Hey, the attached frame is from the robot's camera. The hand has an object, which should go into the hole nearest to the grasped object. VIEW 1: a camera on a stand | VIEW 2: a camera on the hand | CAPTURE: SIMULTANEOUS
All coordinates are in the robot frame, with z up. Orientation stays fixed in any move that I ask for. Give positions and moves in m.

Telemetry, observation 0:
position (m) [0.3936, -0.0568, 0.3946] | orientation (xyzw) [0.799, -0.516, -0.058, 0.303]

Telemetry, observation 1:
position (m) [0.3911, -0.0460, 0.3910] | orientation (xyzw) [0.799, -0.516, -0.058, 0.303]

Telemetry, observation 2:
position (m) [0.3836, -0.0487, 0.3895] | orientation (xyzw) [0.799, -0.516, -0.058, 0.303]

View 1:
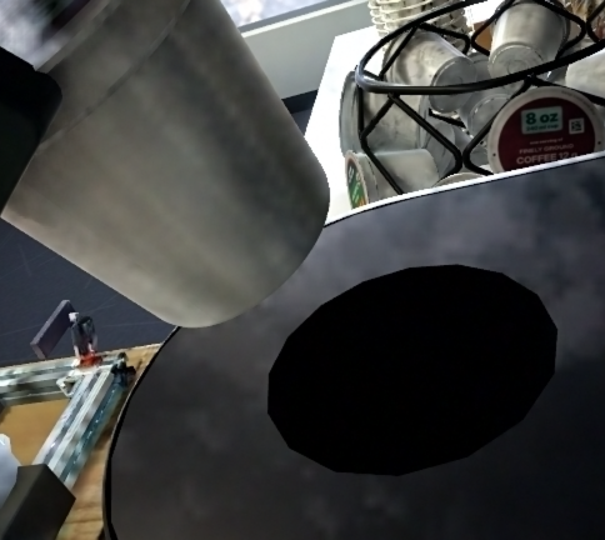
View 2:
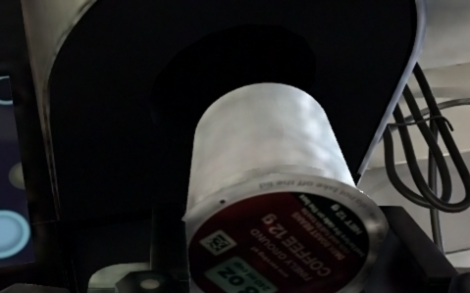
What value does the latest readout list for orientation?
[0.799, -0.516, -0.058, 0.303]
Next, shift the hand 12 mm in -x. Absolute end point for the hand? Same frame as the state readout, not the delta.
[0.3716, -0.0487, 0.3895]
